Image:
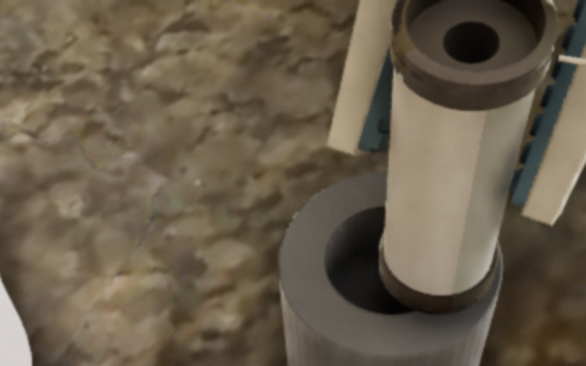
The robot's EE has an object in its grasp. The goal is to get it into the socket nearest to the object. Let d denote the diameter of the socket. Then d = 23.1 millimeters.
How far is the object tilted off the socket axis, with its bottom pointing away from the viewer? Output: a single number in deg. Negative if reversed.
2

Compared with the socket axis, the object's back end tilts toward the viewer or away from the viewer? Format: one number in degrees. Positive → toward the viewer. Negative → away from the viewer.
2

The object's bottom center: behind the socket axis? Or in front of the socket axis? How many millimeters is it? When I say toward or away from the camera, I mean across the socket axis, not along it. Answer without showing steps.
in front, 1 mm

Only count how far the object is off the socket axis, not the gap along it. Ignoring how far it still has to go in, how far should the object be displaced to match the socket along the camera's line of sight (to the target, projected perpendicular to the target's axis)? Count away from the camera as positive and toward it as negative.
+1 mm

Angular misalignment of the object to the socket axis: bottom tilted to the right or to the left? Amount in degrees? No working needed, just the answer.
0°
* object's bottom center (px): (436, 266)
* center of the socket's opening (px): (389, 258)
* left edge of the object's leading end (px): (378, 260)
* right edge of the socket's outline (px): (455, 265)
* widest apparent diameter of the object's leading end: 116 px
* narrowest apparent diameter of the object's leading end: 97 px
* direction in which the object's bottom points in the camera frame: [0.07, 0.46, 0.88]
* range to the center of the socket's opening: 17.1 cm
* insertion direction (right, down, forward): [0.06, 0.50, 0.87]

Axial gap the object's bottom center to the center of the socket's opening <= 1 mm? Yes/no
yes
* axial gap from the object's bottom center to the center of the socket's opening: 0 mm
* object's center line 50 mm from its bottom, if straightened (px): (469, 58)
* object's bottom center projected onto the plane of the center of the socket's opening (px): (436, 267)
